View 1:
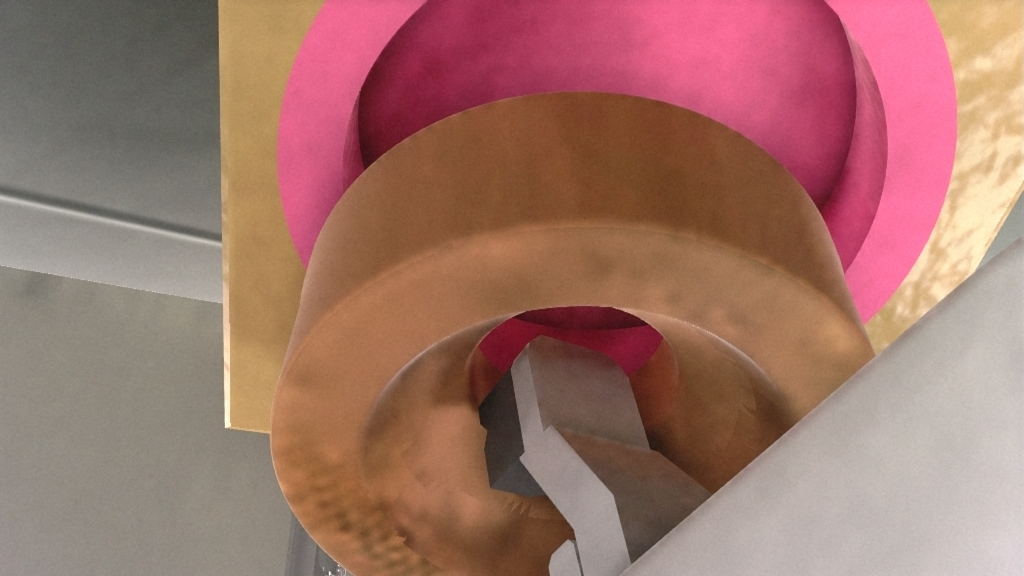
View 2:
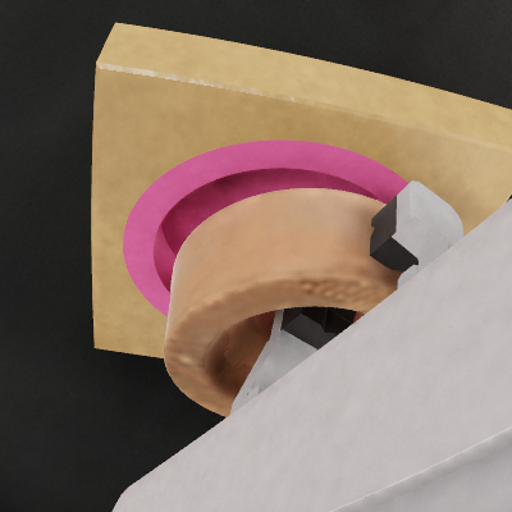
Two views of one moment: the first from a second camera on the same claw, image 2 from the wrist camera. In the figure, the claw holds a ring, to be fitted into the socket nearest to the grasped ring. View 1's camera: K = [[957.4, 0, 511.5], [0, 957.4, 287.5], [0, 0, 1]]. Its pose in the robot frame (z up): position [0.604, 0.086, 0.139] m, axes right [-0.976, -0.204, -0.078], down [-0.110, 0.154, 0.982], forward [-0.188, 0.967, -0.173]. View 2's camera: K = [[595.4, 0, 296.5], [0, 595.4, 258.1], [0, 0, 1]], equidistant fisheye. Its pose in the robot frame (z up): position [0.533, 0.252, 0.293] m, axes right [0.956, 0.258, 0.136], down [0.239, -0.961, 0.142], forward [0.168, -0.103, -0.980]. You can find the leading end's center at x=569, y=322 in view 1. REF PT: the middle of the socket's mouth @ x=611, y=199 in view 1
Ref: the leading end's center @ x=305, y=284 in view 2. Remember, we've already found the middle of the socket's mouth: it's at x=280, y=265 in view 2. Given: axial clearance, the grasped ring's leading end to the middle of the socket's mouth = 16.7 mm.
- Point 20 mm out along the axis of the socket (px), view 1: x=620, y=276
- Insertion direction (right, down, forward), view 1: [0.01, -0.62, 0.78]
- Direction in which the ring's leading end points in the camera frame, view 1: [0.01, -0.63, 0.77]
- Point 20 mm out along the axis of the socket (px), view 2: x=280, y=314
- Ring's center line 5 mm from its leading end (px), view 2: x=306, y=297
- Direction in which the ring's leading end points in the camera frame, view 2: [-0.02, -0.75, 0.66]
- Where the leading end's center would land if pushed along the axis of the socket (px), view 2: x=304, y=243
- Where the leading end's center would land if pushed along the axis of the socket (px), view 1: x=565, y=257
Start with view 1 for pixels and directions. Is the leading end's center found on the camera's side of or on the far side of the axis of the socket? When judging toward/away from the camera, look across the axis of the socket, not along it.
Far side
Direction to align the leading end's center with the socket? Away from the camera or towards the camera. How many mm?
11 mm towards
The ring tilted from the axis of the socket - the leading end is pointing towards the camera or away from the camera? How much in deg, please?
1° towards
